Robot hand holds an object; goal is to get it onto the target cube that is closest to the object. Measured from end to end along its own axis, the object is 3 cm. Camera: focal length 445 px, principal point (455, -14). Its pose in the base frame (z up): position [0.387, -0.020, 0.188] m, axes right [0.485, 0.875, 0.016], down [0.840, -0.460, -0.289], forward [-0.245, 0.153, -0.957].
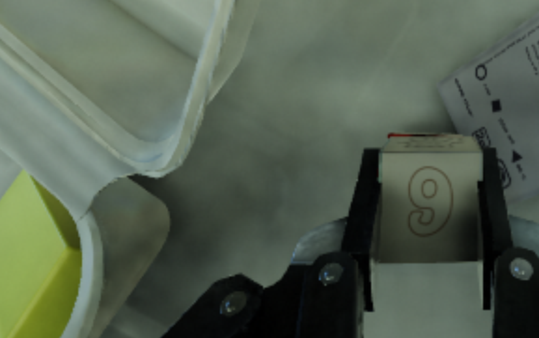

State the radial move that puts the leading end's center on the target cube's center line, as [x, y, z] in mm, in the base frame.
[-1.7, -2.4, 0.0]
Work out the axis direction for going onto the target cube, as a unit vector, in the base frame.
[0.00, 0.00, -1.00]
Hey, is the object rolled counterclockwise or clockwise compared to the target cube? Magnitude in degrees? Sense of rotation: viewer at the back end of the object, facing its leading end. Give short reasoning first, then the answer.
Across its leading end, its midline runs from (388, 181) to (474, 180)
Matched to the target cube, that would run from (388, 179) to (474, 182)
So it's rolled about 2° counterclockwise
=> Counterclockwise, 2°
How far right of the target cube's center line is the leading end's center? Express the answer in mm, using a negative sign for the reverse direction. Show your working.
Leading end at (431, 180), target cube at (424, 177)
Gap along the axis ≈ 6.8 mm
Pushed straight on, it lands at (432, 178)
Its miss has a component of 8.0 px right
Scale that way ≈ 2.76 px/mm
Offset = 8.0 / 2.76 = 2.9 mm
=> 2.9
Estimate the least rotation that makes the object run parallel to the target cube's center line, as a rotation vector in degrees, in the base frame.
[-2, -6, 0]
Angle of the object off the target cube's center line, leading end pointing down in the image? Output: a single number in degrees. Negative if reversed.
-6
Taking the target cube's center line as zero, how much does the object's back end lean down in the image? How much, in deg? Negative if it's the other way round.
6
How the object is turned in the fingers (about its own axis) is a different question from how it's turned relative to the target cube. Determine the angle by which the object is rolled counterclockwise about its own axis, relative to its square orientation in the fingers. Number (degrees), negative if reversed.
0
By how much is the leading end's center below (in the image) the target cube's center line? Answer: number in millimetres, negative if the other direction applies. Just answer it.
0.3
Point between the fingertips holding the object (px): (431, 169)
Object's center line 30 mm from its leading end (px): (430, 206)
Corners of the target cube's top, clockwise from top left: (387, 132), (465, 135), (463, 224), (380, 221)
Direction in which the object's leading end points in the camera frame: [-0.04, 0.19, 0.98]
